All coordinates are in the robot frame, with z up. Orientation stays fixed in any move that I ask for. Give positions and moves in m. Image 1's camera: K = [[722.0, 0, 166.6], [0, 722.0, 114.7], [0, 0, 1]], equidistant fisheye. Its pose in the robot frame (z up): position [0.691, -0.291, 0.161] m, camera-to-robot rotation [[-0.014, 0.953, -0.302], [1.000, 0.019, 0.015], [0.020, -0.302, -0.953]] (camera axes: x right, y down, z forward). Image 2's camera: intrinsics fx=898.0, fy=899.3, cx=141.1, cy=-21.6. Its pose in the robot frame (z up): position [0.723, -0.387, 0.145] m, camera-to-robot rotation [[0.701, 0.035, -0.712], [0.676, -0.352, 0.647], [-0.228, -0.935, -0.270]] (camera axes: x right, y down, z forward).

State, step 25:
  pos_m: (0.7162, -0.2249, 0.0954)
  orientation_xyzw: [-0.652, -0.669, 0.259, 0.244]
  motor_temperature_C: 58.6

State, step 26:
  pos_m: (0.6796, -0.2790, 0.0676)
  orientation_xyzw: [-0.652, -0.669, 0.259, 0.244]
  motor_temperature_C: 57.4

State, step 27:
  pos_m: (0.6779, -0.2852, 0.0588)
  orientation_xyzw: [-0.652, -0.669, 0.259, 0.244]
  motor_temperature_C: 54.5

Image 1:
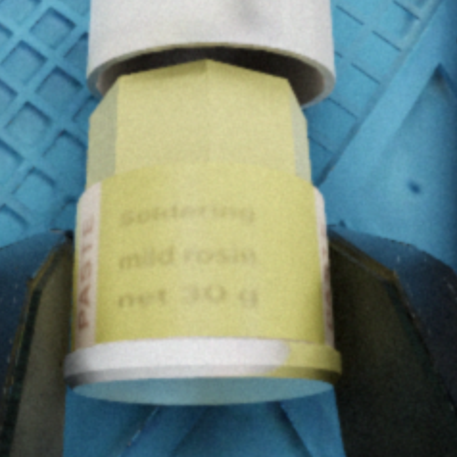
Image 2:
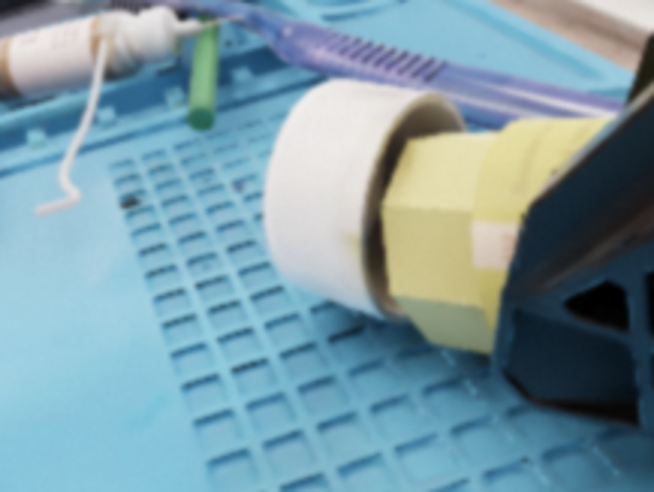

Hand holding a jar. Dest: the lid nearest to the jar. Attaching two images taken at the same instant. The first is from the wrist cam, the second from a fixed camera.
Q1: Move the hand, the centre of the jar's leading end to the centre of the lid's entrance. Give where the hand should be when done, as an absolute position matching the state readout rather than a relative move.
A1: (0.6745, -0.2837, 0.0615)
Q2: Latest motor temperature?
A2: 54.5 C
